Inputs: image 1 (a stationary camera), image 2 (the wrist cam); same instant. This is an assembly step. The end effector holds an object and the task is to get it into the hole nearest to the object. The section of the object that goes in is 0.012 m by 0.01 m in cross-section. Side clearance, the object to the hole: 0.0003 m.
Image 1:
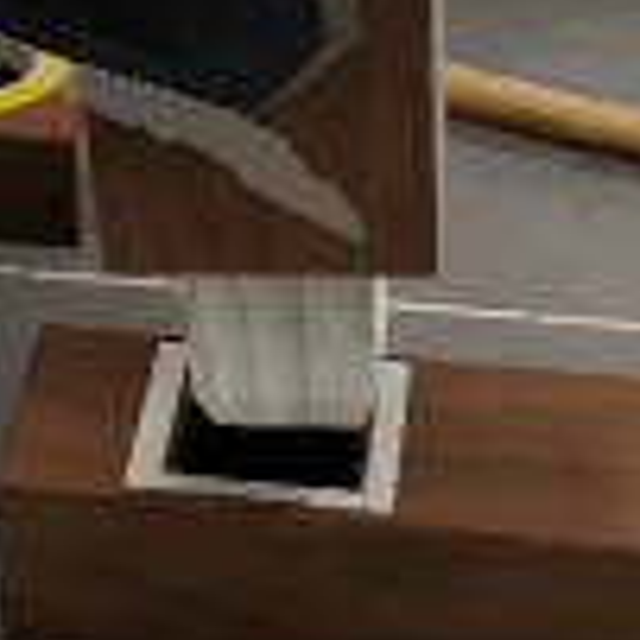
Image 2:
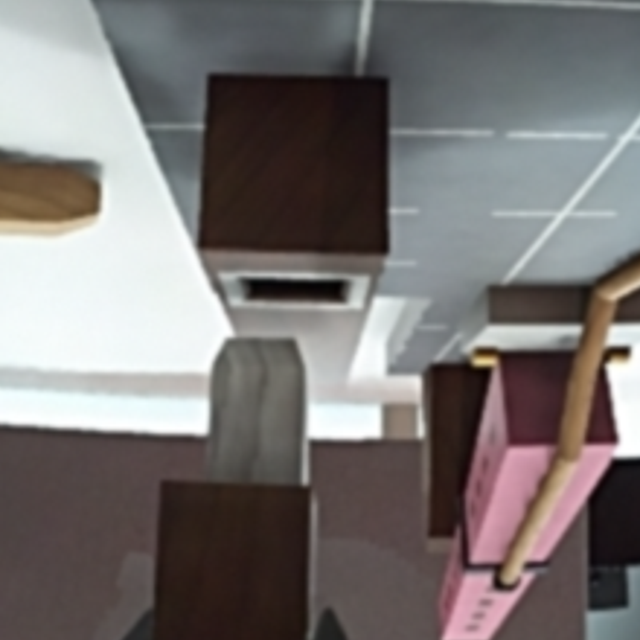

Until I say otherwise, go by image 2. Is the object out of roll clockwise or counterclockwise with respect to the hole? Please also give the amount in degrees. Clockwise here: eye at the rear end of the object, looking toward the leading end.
Counterclockwise, 2.0 degrees
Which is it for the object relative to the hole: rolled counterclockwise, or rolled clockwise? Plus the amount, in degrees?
Counterclockwise, 2.0 degrees
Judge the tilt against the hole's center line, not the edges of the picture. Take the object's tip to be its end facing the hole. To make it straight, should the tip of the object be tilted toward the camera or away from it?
The tip should be tilted 4.4° toward the camera.
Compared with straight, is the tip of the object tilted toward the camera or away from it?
The tip is tilted 4.4° away from the camera.
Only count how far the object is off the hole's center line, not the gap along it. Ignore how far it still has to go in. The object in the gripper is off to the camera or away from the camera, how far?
Away from the camera, 2 mm.
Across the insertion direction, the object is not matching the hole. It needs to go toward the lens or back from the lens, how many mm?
Toward the lens, 2 mm.
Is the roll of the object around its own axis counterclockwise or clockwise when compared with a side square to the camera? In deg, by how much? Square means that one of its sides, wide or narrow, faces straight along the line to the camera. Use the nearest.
Counterclockwise, 4.6 degrees
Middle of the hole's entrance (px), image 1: [270, 423]
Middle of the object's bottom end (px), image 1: [294, 389]
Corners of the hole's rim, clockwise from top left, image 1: [187, 363], [374, 380], [359, 487], [162, 467]
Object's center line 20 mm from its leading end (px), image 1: [276, 139]
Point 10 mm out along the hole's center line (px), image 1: [273, 309]
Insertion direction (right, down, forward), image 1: [0.04, 0.79, 0.62]
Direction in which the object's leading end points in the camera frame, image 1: [0.12, 0.79, 0.61]
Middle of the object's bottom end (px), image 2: [263, 347]
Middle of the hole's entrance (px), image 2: [295, 291]
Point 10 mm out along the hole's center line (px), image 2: [293, 382]
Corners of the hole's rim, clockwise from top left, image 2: [239, 277], [349, 279], [344, 304], [246, 302]
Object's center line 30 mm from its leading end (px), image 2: [254, 620]
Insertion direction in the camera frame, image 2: [0.01, -0.94, 0.33]
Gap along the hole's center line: 0.006 m
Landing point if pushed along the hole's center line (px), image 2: [265, 294]
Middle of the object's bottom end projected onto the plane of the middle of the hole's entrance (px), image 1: [291, 457]
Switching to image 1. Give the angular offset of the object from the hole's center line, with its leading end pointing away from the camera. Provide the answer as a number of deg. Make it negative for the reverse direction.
-0.1
